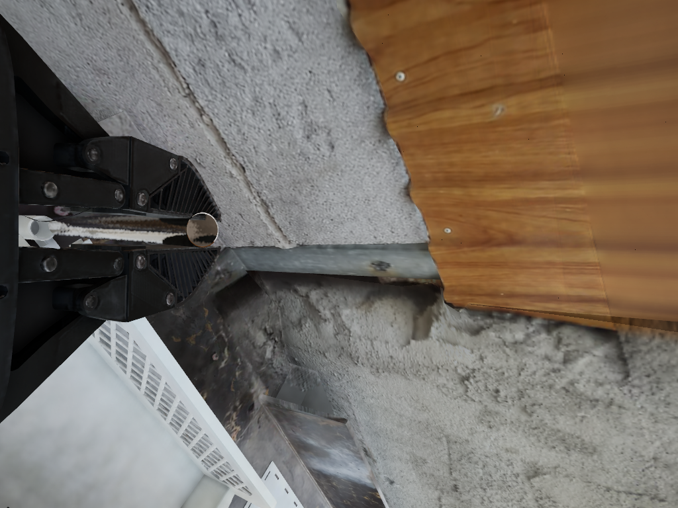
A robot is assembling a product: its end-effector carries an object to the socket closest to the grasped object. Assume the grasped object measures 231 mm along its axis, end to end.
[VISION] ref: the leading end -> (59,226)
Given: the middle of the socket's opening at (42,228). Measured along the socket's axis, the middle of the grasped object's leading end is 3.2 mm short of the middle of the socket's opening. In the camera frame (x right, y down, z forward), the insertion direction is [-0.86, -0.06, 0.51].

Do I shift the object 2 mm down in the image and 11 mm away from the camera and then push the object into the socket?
No. That move goes the wrong way. Tilt the object's tail end 10 degrees away from the camera, pivoting on its leading end. Shift the object 2 mm down in the image and 11 mm toward the camera. Then slide it straight in.
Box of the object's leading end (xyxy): [48, 216, 70, 235]
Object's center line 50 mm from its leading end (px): (77,226)
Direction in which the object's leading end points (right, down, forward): [-0.75, -0.06, 0.65]
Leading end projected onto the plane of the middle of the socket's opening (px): (58,226)
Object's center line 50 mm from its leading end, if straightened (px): (90,227)
